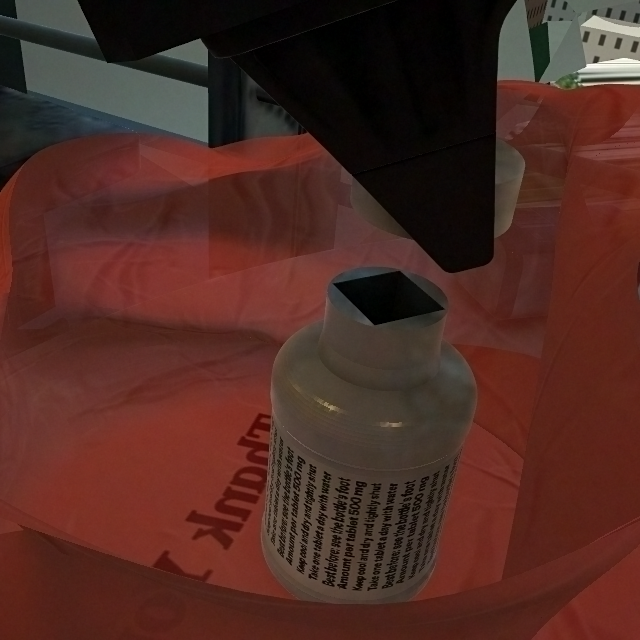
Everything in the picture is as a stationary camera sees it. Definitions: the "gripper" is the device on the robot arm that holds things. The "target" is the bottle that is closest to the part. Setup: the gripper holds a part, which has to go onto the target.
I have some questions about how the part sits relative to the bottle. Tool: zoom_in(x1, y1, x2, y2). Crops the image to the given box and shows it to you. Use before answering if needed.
zoom_in(270, 80, 560, 370)
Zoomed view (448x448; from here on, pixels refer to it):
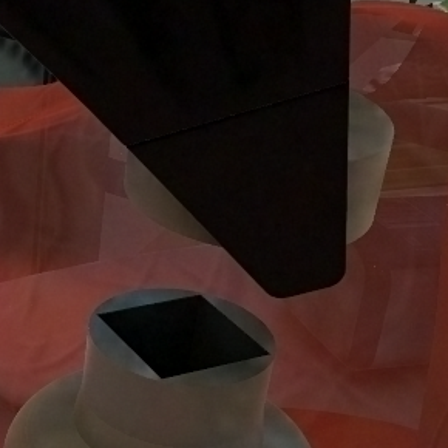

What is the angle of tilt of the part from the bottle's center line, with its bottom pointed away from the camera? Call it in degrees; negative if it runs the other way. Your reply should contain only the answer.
1

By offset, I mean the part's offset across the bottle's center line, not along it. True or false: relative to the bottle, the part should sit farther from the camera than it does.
False

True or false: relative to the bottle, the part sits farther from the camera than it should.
True

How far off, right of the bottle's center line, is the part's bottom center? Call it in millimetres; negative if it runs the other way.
6.7

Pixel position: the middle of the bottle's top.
(182, 333)

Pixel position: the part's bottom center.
(248, 194)

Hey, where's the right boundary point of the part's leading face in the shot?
(373, 213)

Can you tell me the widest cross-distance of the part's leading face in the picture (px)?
252

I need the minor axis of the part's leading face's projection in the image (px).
103

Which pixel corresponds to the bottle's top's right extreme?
(276, 349)

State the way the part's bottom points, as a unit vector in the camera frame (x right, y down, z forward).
[-0.08, 0.83, 0.55]

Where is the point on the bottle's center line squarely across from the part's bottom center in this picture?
(202, 203)

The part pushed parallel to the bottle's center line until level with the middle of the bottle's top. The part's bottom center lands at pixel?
(224, 322)
